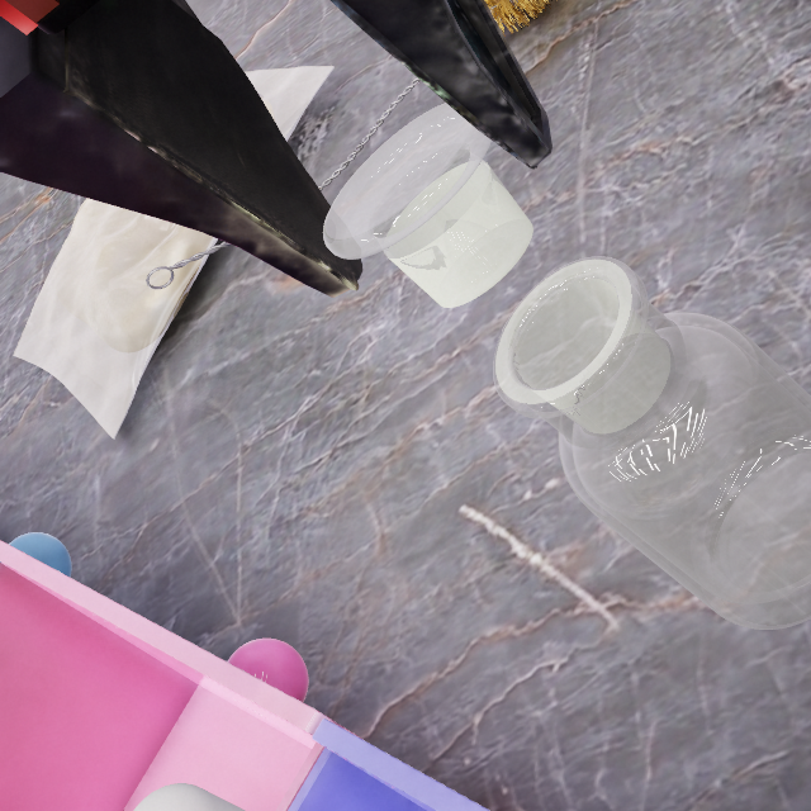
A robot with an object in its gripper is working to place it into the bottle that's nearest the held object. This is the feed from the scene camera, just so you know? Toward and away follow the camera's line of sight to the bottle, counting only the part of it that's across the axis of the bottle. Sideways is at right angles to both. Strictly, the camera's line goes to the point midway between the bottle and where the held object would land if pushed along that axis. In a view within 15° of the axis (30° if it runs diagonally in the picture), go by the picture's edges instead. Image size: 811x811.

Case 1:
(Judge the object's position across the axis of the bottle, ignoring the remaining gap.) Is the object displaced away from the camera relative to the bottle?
Yes
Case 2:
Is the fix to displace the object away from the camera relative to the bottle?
No
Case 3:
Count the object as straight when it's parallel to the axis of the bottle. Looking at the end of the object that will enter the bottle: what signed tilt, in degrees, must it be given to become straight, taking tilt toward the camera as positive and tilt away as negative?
-12°
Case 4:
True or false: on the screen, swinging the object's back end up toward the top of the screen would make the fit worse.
True
